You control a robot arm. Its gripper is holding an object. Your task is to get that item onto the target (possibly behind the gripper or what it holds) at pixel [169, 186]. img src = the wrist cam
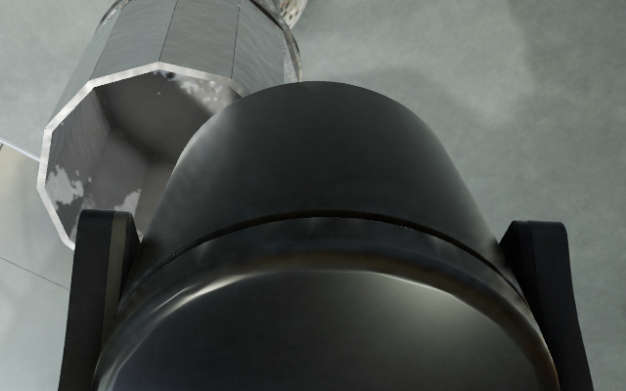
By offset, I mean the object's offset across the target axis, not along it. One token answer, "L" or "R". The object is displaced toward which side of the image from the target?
R
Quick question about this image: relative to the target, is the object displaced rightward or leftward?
It's displaced rightward.
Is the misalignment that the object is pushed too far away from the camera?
No
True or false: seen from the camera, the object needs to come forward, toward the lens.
False
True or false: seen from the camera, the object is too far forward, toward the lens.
True
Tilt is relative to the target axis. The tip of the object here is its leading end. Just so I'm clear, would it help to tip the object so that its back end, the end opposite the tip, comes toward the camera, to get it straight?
Yes
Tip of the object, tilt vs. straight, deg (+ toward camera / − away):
3°
